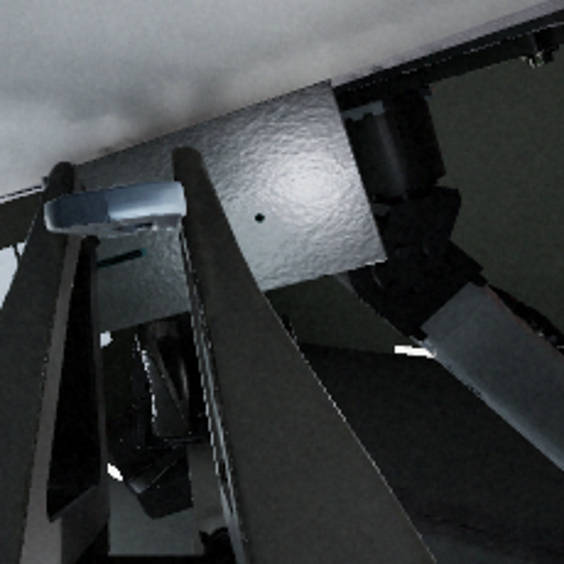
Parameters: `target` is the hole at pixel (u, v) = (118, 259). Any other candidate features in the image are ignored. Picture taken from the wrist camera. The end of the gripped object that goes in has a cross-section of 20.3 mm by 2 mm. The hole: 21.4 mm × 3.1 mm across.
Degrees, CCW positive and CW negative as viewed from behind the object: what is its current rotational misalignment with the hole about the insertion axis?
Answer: -9°
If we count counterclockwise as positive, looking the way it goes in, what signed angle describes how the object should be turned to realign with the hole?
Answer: 9°
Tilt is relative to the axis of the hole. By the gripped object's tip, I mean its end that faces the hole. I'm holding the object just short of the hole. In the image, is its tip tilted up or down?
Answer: Down
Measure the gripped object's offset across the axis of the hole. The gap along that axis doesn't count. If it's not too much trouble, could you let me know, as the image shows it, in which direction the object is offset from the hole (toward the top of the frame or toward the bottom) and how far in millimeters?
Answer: Toward the top of the frame, 17.5 mm
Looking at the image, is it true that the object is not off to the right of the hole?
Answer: No
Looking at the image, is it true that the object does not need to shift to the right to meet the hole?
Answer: Yes
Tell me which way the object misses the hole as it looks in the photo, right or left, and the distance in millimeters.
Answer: Right, 15.6 millimeters
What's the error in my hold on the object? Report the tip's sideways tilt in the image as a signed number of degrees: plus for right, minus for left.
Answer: -3°
